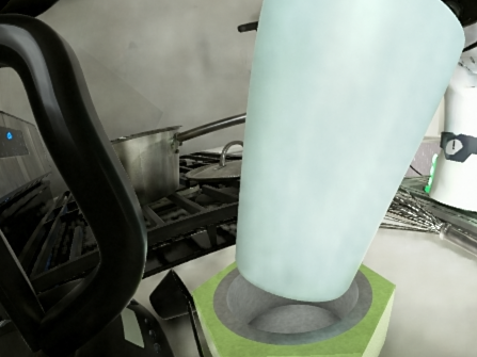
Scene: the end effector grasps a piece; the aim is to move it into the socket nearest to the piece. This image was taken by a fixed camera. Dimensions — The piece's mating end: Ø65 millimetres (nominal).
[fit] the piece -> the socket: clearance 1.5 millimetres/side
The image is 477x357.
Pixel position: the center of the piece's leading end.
(292, 272)

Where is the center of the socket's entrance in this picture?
(292, 287)

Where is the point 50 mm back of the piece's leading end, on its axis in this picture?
(318, 174)

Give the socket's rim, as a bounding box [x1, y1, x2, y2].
[226, 256, 358, 333]

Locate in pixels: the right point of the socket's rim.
(357, 284)

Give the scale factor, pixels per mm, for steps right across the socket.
1.9

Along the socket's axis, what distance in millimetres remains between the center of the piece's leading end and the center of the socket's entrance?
9 mm

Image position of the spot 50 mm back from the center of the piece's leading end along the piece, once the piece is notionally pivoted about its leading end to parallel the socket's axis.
(287, 172)

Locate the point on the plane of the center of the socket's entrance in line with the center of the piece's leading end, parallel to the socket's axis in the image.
(292, 287)

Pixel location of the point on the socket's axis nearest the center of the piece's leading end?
(291, 272)

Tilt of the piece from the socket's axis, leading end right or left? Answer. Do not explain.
left

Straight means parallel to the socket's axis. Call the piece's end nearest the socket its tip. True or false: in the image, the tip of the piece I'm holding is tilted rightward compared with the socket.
False

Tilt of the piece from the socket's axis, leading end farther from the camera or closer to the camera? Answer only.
closer

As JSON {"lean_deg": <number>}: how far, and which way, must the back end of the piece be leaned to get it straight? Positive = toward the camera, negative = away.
{"lean_deg": 5}
